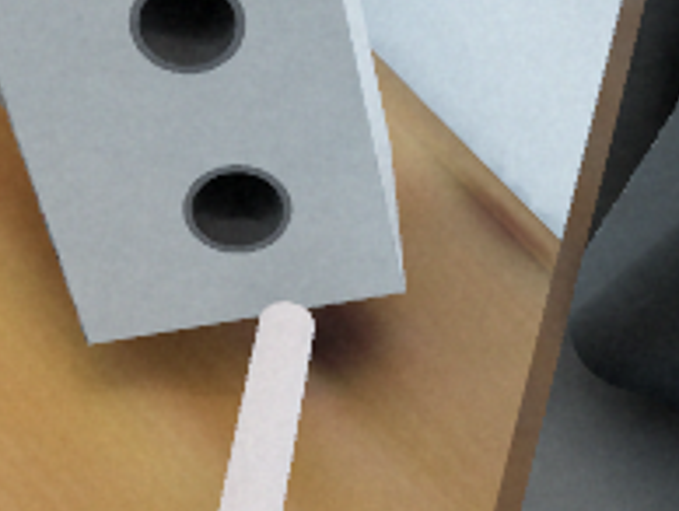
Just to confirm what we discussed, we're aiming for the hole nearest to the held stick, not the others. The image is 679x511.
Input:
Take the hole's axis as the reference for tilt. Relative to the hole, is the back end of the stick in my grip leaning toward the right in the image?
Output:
No
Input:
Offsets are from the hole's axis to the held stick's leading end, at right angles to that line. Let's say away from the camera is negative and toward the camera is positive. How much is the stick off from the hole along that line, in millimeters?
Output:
+2 mm
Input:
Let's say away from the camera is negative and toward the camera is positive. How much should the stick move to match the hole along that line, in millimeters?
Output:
-2 mm
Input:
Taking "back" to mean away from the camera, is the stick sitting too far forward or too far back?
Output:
too far forward
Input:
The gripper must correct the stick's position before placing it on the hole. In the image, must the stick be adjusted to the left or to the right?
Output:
To the left
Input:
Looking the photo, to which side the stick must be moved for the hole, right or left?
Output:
Left
